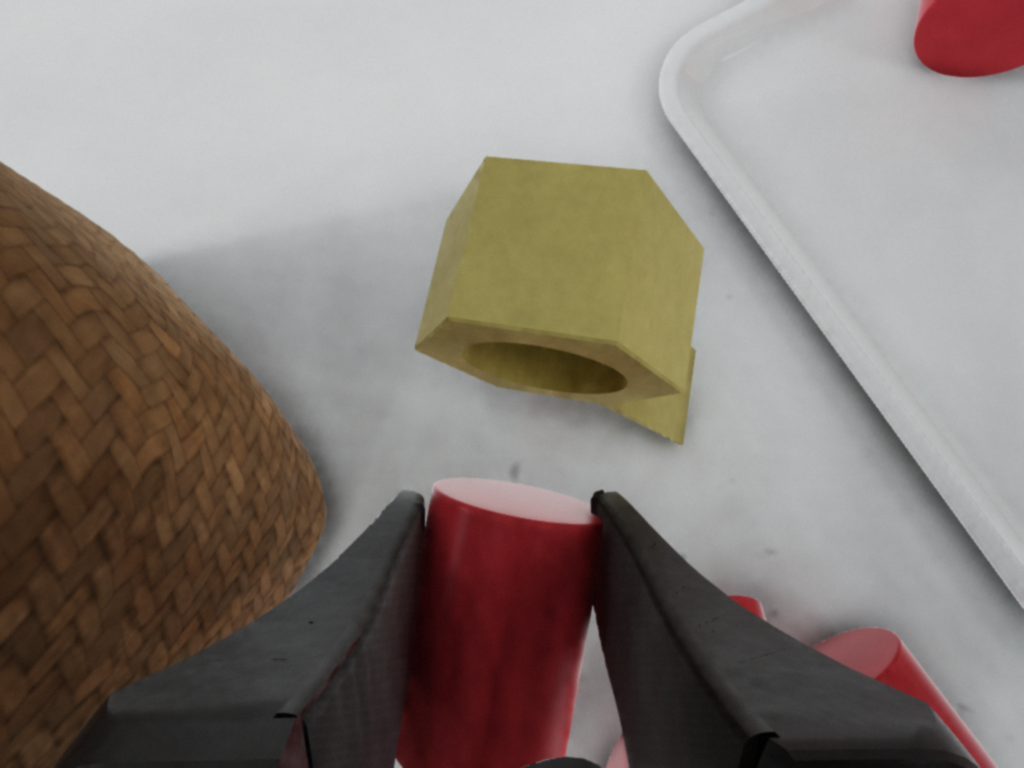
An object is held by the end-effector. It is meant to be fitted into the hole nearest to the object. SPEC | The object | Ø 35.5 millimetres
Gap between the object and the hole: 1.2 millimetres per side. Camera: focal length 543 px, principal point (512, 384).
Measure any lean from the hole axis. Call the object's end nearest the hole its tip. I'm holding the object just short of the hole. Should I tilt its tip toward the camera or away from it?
Away from the camera.
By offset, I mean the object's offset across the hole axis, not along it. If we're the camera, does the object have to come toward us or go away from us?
away from us
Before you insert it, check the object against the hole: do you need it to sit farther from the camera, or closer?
Farther
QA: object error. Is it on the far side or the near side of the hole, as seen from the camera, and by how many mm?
Near side, 7.0 mm
